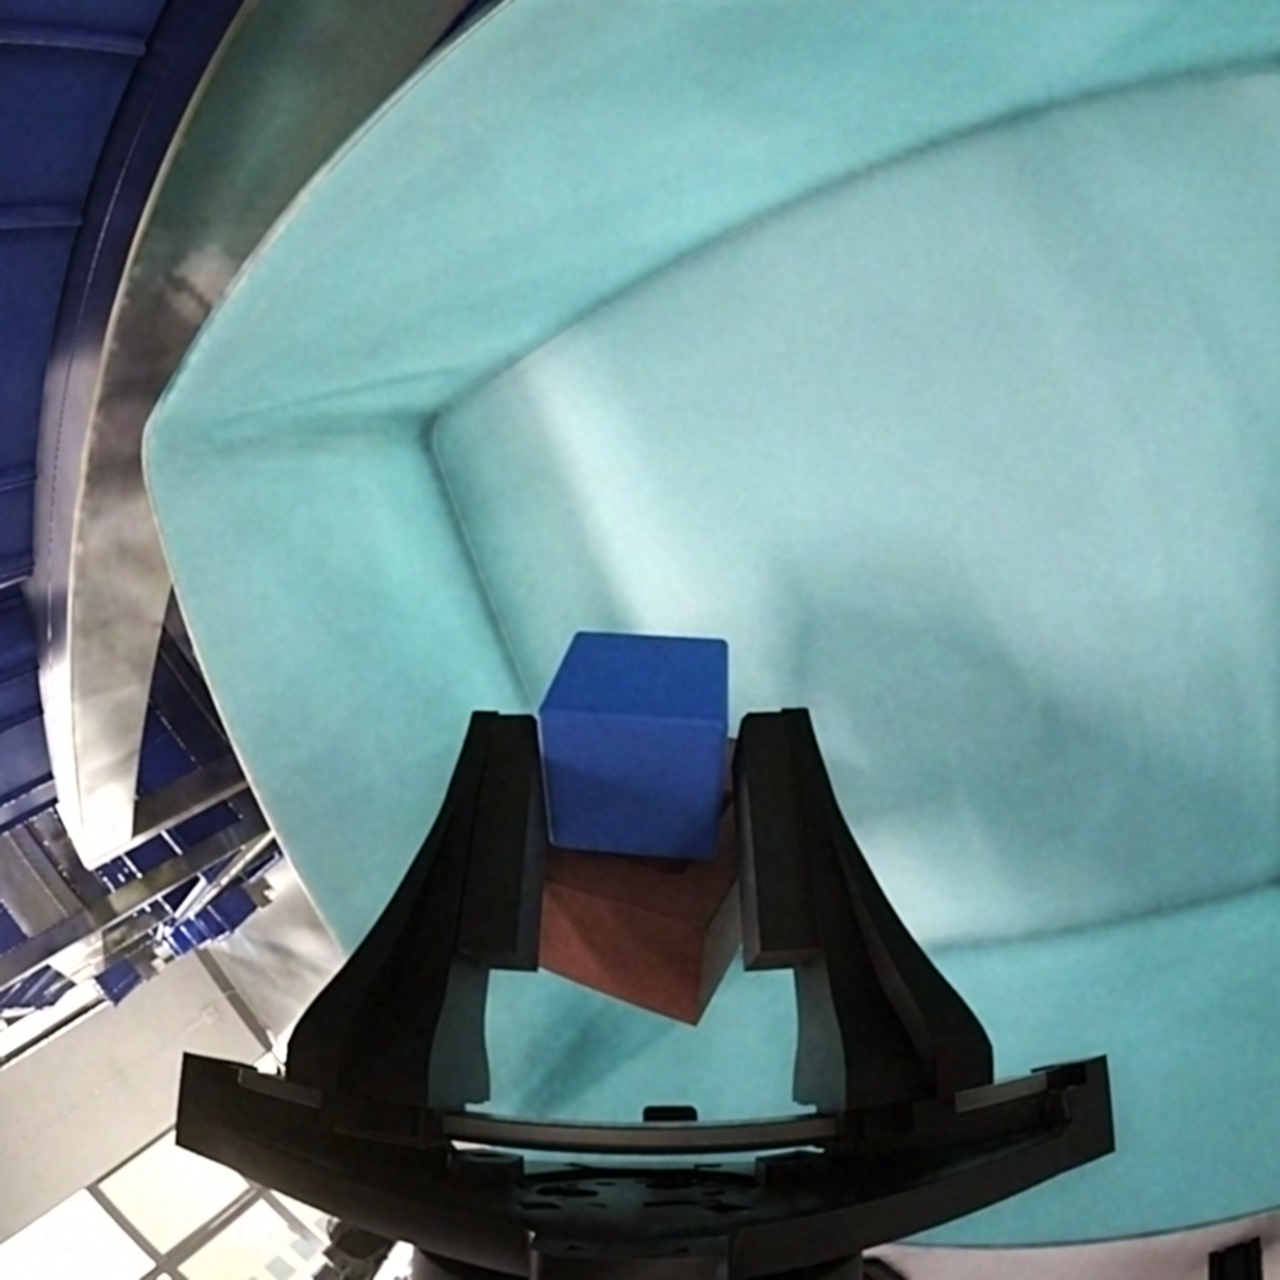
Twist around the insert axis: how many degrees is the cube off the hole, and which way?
19°, counterclockwise
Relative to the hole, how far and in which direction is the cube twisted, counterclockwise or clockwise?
It's twisted 19° counterclockwise.
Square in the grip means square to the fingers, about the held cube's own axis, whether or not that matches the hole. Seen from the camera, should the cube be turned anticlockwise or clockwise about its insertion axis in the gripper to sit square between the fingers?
Anticlockwise
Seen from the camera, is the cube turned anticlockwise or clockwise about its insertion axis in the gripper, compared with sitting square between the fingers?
Clockwise
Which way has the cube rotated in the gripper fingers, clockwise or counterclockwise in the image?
Clockwise
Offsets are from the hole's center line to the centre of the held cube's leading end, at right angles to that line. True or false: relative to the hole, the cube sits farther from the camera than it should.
False
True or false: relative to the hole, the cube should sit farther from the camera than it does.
True
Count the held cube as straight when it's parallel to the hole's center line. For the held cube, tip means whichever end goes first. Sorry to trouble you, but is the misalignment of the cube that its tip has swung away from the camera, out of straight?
Yes
